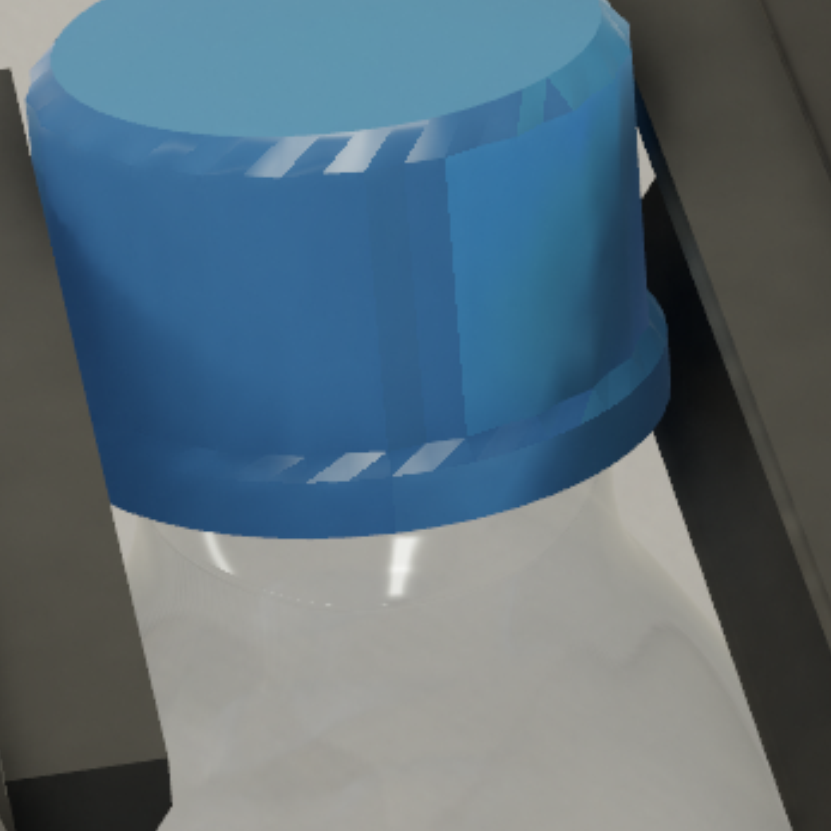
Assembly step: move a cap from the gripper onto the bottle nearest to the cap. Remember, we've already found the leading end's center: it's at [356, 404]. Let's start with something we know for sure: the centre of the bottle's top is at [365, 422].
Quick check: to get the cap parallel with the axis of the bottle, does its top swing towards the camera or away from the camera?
towards
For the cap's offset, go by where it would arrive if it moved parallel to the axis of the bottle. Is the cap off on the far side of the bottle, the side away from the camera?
No
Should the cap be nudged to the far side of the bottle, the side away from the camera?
Yes
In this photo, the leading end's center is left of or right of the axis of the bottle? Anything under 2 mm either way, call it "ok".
ok
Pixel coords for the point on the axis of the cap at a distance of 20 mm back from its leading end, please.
[325, 49]
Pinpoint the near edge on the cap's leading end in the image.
[366, 538]
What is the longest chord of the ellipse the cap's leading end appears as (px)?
625 px
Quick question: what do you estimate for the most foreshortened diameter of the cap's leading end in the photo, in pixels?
256 px
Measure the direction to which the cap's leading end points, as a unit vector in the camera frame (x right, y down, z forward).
[0.12, 0.90, 0.41]
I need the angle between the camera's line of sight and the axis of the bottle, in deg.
44 degrees
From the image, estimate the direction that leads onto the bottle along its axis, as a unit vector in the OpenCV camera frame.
[0.13, 0.68, 0.72]
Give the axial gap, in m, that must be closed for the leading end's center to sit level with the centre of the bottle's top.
0.0067 m
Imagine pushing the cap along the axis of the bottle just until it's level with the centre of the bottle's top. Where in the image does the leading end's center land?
[363, 490]
